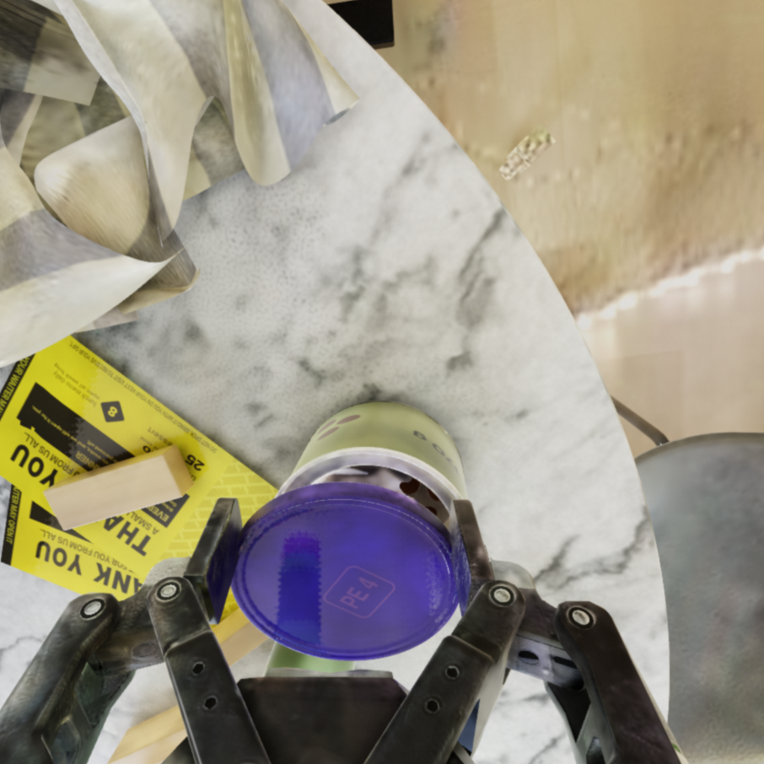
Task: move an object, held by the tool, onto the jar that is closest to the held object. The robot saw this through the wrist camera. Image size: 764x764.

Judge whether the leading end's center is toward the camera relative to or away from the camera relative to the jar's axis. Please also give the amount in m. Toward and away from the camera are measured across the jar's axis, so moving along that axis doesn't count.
away, 0.0054 m

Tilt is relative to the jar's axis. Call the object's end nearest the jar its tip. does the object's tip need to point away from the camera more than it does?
yes

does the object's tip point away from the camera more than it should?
no

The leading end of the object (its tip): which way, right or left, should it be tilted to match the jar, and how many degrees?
Right, 7°

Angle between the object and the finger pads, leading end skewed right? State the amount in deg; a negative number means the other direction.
0
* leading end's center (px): (346, 571)
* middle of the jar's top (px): (368, 549)
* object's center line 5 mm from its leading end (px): (345, 582)
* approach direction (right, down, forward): [0.13, -0.29, 0.95]
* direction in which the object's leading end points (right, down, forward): [0.04, -0.46, 0.89]
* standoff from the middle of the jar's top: 0.0092 m
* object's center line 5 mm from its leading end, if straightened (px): (344, 580)
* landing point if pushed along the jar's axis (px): (349, 557)
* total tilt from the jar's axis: 12 degrees
